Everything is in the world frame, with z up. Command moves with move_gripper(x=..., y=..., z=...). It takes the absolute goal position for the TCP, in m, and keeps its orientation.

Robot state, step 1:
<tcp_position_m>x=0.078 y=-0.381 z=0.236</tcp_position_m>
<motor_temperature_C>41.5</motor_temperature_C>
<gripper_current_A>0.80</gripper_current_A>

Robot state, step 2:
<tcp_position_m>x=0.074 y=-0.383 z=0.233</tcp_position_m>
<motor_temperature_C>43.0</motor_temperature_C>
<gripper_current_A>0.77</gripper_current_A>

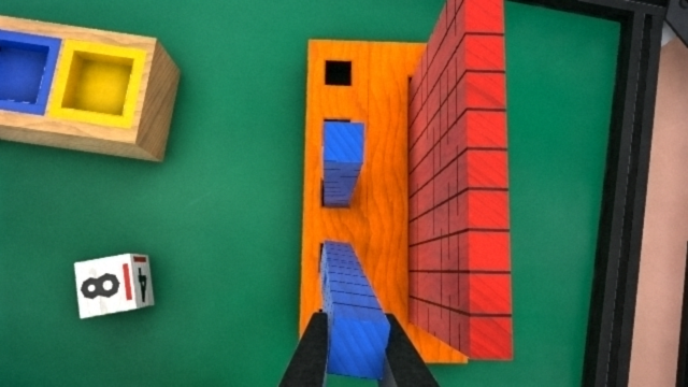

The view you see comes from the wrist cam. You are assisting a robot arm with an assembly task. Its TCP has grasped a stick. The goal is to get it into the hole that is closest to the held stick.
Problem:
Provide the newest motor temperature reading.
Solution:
43.0 C
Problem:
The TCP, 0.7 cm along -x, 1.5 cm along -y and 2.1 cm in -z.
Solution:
move_gripper(x=0.067, y=-0.398, z=0.212)
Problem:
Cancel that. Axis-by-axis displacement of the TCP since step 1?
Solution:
x=-0.004 y=-0.002 z=-0.003
